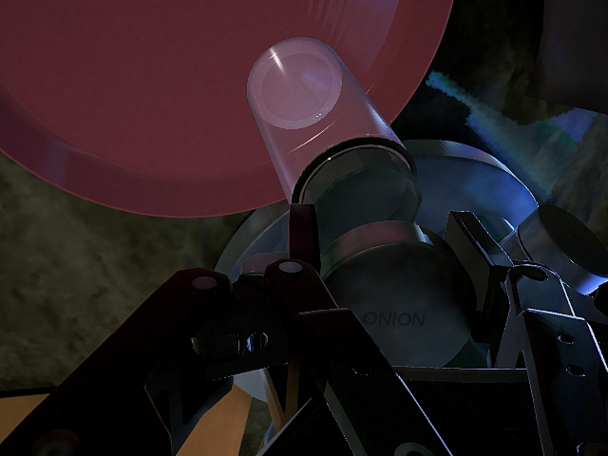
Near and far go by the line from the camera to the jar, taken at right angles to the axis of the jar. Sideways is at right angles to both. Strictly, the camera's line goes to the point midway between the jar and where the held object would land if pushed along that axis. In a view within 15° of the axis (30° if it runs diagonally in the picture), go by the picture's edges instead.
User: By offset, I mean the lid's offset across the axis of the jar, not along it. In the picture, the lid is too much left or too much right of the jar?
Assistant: Too much left

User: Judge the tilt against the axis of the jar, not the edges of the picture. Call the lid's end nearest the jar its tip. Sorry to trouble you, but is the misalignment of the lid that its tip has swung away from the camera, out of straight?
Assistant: Yes

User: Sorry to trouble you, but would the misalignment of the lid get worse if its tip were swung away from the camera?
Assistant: Yes

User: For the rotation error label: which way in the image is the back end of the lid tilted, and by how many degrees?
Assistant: Left, 4°

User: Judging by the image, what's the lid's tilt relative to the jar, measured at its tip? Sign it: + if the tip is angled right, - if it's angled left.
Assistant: 4°
